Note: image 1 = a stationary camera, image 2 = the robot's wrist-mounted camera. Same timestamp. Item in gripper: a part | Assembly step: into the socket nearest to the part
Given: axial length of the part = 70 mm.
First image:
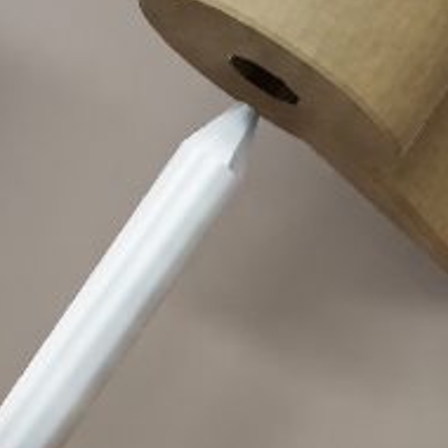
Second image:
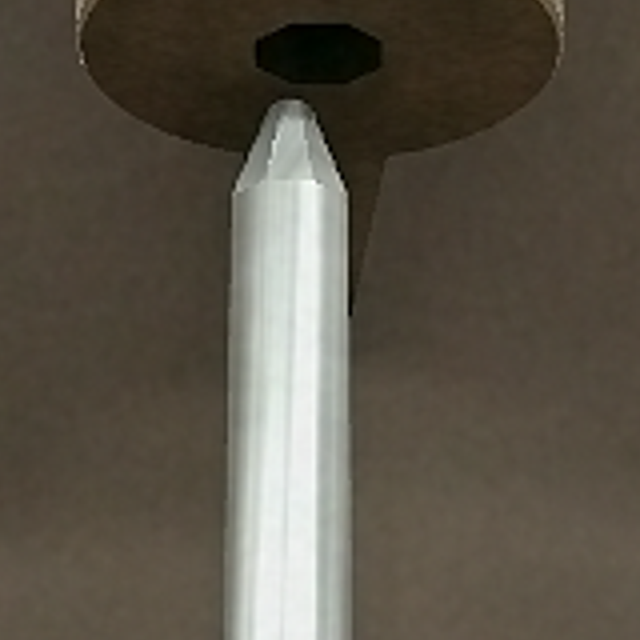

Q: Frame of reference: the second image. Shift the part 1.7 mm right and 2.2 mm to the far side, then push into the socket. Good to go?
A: Not yet. That move goes the wrong way. Shift the part 1.7 mm right and 2.2 mm to the near side. Then push it straight in.
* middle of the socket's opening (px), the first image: (263, 79)
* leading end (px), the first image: (250, 107)
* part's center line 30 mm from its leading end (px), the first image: (79, 357)
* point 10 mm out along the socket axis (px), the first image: (207, 162)
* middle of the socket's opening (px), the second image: (318, 54)
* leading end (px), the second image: (290, 104)
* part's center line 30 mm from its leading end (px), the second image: (287, 575)
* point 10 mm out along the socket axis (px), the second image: (317, 199)
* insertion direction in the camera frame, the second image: [0.04, -0.85, 0.52]
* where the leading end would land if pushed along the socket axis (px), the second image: (290, 71)
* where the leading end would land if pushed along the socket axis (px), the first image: (263, 87)
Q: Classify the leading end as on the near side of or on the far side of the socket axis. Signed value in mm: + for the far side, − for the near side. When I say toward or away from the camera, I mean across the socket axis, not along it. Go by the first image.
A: 2.8
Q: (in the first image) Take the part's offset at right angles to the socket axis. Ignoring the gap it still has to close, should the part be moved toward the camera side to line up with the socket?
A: Yes
